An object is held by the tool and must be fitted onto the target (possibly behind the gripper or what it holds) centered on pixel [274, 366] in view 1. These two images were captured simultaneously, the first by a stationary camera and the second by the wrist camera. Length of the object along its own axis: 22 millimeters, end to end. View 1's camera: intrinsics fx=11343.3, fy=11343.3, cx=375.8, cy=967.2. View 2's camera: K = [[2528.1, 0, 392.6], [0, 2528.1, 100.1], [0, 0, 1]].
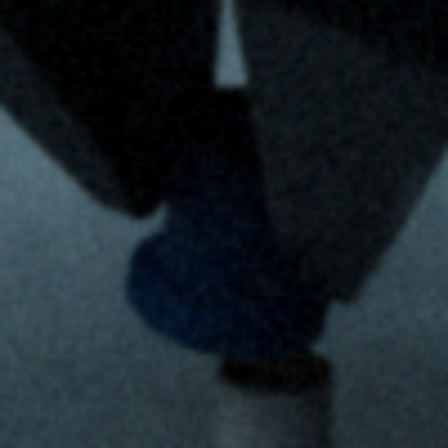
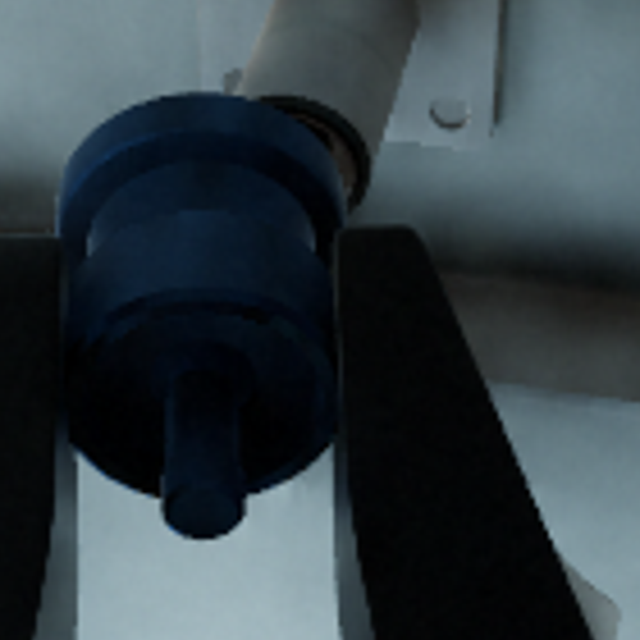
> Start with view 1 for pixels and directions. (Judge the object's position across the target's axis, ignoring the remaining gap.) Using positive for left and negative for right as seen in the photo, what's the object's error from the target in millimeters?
+4 mm
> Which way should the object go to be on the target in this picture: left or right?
right
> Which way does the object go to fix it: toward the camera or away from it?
Toward the camera, 1 mm.
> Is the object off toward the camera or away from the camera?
away from the camera
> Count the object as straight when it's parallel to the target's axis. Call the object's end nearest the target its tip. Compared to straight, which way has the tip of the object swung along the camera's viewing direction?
Away from the camera
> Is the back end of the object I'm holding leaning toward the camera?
Yes.
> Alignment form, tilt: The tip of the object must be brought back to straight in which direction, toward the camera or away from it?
The tip must be brought back 6° toward the camera.
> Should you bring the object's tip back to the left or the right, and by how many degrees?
The right, 13°
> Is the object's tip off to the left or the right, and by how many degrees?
The left, 13°
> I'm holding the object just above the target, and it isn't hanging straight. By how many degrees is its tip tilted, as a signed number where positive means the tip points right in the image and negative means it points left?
-13°
